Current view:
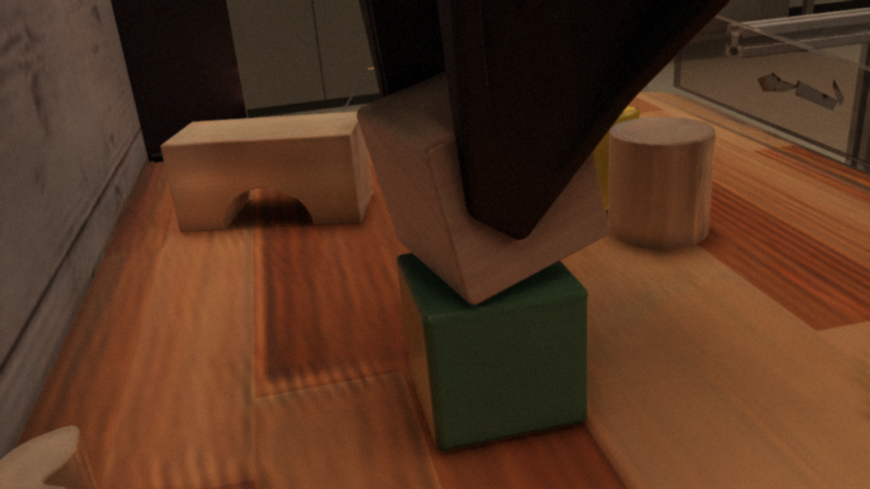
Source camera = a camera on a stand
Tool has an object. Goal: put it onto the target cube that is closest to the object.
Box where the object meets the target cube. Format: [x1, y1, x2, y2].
[370, 79, 780, 489]
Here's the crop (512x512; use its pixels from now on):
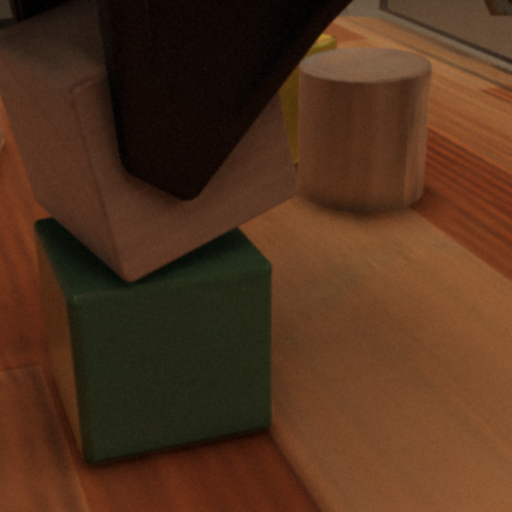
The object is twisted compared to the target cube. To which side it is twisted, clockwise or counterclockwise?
Counterclockwise
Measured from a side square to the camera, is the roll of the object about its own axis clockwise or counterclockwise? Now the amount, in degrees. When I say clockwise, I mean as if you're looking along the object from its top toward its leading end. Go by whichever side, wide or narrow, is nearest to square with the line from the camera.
24° counterclockwise
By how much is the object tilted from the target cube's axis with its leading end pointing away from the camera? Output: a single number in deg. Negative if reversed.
+7
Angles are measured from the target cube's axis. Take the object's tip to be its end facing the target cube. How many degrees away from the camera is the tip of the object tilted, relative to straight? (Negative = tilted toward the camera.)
7°
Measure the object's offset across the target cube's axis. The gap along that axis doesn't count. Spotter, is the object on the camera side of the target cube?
No
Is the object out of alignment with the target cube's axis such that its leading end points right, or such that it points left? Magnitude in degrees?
10° right
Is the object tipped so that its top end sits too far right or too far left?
left
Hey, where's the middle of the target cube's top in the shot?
(144, 238)
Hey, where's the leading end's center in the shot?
(161, 201)
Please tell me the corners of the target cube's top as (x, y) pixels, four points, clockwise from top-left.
(30, 216), (208, 188), (277, 263), (66, 300)
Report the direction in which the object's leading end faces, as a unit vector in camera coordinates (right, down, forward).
[0.25, 0.83, 0.50]
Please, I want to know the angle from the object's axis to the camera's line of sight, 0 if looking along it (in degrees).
59
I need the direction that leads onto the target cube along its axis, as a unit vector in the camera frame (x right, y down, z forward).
[0.08, 0.91, 0.40]
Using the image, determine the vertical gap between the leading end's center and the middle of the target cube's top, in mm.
3.9
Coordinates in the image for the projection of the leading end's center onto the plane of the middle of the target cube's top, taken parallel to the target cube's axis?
(162, 225)
